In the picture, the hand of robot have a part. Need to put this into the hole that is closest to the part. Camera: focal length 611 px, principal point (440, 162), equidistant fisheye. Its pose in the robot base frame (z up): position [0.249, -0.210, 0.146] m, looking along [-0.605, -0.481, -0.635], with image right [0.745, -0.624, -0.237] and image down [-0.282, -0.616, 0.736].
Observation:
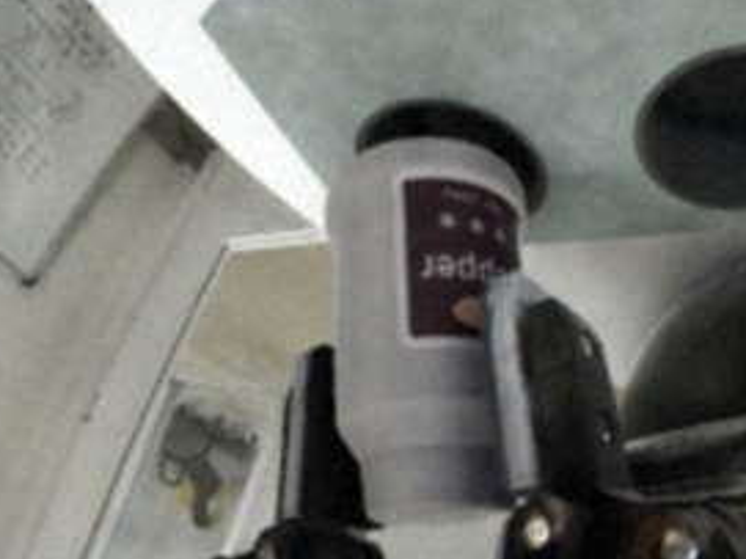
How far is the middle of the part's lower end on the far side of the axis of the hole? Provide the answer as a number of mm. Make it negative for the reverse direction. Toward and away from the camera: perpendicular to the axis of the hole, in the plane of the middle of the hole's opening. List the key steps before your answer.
Leading end at (424, 203), hole at (449, 173)
Gap along the axis ≈ 15.9 mm
Pushed straight in, it lands at (441, 152)
Its miss has a component of 17.0 px towards the camera
Scale that way ≈ 2.54 px/mm
Offset = 17.0 / 2.54 = 6.7 mm
Answer: -6.7
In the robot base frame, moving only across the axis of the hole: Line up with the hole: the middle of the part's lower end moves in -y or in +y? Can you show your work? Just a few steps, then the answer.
Move right ≈ 3.5 mm, along [0.63, -0.78, 0.00]
Move away from the camera ≈ 6.7 mm, along [-0.78, -0.63, 0.00]
y: 3.5 × -0.78 + 6.7 × -0.63 = -7.0 mm
Answer: -y
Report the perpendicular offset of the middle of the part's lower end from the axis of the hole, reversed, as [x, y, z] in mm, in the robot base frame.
[-3.0, -6.9, 0.0]
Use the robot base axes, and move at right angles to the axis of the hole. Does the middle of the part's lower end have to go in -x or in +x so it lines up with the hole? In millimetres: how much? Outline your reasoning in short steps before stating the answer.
Move right ≈ 3.5 mm, along [0.63, -0.78, 0.00]
Move away from the camera ≈ 6.7 mm, along [-0.78, -0.63, 0.00]
x: 3.5 × 0.63 + 6.7 × -0.78 = -3.0 mm
Answer: -x, 3.0 mm
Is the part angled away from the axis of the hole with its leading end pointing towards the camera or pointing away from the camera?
away
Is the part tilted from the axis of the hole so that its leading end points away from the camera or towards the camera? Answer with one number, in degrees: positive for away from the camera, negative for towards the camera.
3
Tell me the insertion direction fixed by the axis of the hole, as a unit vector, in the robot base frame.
[0.00, 0.00, -1.00]
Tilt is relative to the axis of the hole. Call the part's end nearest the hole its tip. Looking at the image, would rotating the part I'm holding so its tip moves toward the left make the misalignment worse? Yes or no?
Yes
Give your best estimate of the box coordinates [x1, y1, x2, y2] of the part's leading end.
[325, 134, 522, 256]
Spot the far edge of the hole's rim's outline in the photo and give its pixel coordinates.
(433, 222)
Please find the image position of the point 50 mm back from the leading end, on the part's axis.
(432, 414)
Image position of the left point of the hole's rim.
(361, 145)
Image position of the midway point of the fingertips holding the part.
(425, 322)
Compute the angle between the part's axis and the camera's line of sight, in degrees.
53°
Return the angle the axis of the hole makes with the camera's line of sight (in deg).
51°
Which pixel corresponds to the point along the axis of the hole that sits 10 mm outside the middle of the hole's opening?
(439, 203)
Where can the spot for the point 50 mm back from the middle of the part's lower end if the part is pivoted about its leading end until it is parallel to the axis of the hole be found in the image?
(358, 407)
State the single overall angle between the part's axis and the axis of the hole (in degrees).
16°
